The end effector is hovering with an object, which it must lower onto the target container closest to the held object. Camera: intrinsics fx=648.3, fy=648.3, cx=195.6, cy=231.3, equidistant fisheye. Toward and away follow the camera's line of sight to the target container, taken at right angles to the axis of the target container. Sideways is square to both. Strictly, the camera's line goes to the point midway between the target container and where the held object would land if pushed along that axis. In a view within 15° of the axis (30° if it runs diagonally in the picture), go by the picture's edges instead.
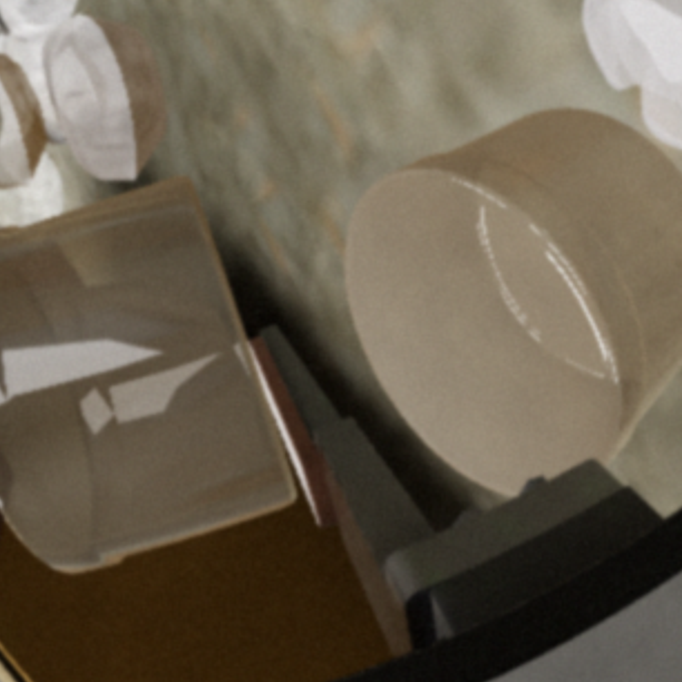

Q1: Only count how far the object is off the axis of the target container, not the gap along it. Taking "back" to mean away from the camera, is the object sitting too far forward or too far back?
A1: too far back
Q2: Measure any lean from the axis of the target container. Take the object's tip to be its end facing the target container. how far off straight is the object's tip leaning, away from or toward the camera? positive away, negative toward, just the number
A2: -18°
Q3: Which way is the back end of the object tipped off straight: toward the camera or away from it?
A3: The back end is tipped away from the camera.
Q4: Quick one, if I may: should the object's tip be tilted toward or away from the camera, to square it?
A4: Away
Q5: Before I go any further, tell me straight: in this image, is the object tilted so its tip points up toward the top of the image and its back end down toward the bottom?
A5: No
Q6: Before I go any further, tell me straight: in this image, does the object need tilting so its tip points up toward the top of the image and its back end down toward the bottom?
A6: Yes
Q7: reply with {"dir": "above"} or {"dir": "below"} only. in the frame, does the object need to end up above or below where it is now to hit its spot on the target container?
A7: {"dir": "below"}
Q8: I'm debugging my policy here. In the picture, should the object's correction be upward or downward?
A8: Downward
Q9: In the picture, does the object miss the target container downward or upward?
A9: It misses upward in the picture.
